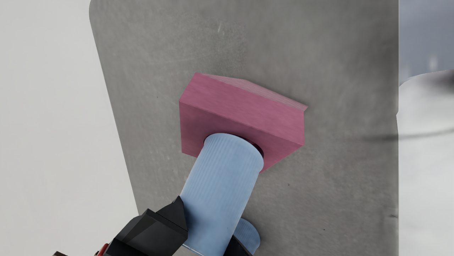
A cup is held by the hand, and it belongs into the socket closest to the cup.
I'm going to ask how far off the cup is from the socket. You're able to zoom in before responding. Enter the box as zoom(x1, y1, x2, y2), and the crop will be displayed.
zoom(100, 56, 300, 256)
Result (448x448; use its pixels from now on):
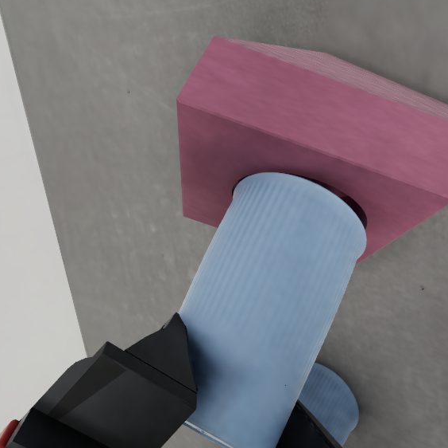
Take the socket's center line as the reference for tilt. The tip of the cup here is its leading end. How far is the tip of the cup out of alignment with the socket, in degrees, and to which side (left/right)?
8 degrees, right
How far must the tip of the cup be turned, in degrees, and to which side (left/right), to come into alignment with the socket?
8 degrees, left
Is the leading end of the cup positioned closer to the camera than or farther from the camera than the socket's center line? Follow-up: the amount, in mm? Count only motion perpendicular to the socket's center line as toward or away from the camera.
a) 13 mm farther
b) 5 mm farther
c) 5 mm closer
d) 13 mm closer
c
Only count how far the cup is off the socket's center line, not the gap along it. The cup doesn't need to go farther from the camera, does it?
Yes, it does.
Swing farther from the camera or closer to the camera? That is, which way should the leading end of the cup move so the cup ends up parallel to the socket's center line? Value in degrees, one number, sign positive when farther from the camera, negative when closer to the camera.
-8
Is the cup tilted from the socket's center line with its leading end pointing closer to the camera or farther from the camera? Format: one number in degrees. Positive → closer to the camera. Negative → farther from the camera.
-8
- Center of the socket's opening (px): (297, 212)
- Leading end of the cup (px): (296, 222)
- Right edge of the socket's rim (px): (364, 230)
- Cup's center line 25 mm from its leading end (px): (280, 257)
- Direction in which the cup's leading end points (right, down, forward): [0.37, -0.67, 0.64]
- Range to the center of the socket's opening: 22.1 cm
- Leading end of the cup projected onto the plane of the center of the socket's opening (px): (300, 208)
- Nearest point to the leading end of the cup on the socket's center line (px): (293, 225)
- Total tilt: 12 deg
